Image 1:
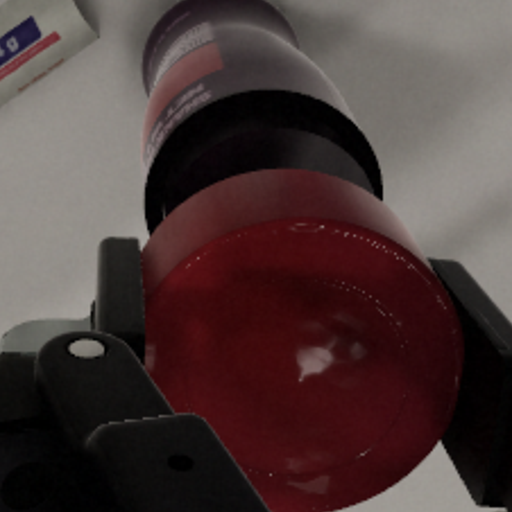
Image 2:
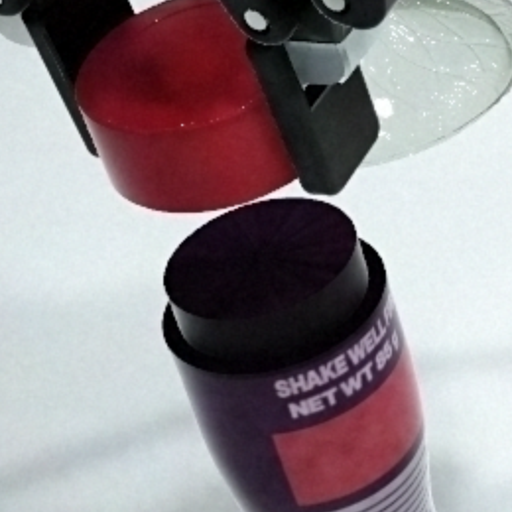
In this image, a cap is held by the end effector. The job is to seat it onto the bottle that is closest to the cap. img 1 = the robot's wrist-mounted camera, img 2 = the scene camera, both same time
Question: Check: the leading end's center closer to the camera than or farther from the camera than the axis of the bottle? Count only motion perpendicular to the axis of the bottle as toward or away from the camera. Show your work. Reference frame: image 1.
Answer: Image 1: leading end at (278,309), bottle at (271,227)
Image 2: leading end at (227,134), bottle at (259,256)
Let g be the gap along the axis, d the offset away from image 1's camera, and s the offset to the right in image 1
s ≈ -3.0 mm
In image 1 it looks 13.0 mm out along the axis: 0.47 g + 0.88 d + 0.01 s = 13.0
In image 2 it looks 25.0 mm out along the axis: 0.83 g + 0.52 d + 0.22 s = 25.0
Solving: g = 32.5 mm, d = -2.6 mm
=> closer

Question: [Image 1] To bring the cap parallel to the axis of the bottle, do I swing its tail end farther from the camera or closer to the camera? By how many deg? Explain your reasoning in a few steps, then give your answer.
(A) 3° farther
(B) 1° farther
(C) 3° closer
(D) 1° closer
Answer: If it were straight, the cap would be seen about 33° from end-on
It's seen about 30° from end-on
Its tail end leans 33 - 30 = 3° closer to the camera, so its leading end points farther from the camera
=> A

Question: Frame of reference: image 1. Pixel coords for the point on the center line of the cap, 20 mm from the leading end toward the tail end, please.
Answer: (296,377)

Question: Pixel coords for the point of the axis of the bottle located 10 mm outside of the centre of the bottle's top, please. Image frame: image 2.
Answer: (247,218)

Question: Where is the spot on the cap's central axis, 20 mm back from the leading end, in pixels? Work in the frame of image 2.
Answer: (197,52)

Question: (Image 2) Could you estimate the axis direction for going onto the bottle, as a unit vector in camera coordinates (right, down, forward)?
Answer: [0.18, 0.79, 0.59]

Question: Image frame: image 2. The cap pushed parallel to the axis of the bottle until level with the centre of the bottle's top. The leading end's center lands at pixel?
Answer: (270,262)

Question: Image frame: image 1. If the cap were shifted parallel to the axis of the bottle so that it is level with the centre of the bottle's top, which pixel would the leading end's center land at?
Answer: (253,219)

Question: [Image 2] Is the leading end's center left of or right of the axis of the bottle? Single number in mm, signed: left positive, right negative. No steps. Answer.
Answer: -1.7

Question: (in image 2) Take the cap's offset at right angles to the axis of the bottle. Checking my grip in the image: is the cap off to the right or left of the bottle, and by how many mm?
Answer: Right, 1.7 mm

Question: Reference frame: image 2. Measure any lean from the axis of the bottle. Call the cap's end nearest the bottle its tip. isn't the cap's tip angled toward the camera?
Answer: no

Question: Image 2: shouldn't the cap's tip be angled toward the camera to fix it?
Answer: yes
